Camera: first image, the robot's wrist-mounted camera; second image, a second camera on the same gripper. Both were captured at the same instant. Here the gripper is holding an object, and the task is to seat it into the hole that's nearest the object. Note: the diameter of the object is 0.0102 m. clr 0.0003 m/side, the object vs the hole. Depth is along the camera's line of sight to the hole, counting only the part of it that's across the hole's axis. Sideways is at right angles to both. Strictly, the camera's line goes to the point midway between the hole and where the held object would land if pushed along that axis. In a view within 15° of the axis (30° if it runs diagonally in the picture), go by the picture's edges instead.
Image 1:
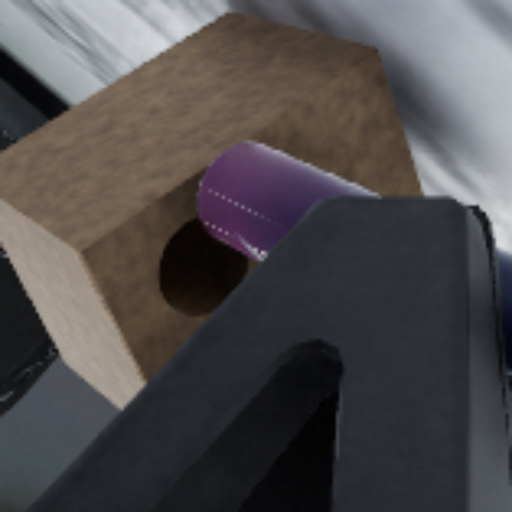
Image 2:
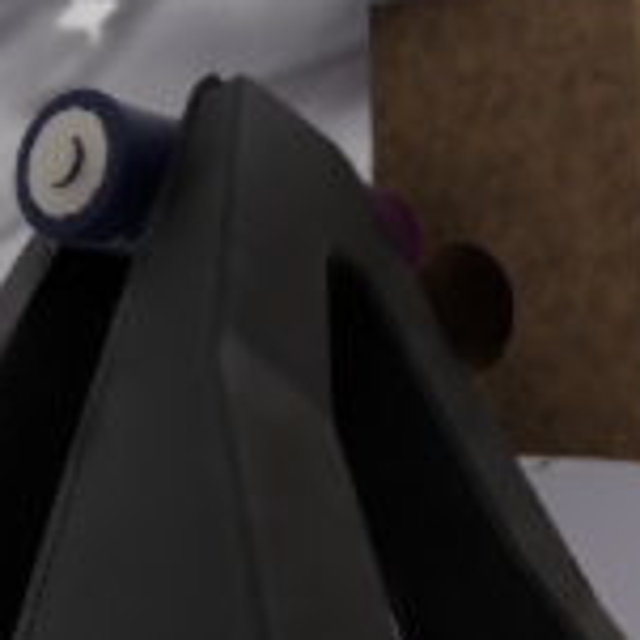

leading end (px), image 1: [234, 189]
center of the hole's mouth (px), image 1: [204, 265]
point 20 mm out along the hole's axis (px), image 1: [323, 333]
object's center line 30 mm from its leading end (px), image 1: [461, 299]
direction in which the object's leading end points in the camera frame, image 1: [-0.63, -0.27, 0.73]
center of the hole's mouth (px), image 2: [460, 308]
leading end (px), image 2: [376, 246]
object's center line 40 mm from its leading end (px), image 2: [95, 169]
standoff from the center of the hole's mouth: 3 mm
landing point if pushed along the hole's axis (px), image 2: [392, 249]
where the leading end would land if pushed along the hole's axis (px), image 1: [219, 182]
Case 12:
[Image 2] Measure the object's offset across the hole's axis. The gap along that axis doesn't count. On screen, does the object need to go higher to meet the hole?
No
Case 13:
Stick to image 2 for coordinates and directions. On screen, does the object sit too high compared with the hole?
Yes
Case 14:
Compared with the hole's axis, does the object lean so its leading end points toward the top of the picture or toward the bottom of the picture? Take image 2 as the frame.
down
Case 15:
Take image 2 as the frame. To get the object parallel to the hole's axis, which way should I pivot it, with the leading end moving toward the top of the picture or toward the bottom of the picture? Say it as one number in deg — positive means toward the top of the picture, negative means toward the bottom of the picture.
3.7
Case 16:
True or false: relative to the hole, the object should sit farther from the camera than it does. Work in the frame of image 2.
False
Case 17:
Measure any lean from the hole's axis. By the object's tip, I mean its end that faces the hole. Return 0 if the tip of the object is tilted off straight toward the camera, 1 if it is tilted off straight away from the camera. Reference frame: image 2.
1
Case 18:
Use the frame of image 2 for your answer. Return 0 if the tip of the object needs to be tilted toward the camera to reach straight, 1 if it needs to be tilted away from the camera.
0
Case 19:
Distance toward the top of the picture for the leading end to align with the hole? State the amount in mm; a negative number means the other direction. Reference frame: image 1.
-8
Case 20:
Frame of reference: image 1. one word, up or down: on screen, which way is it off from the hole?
up
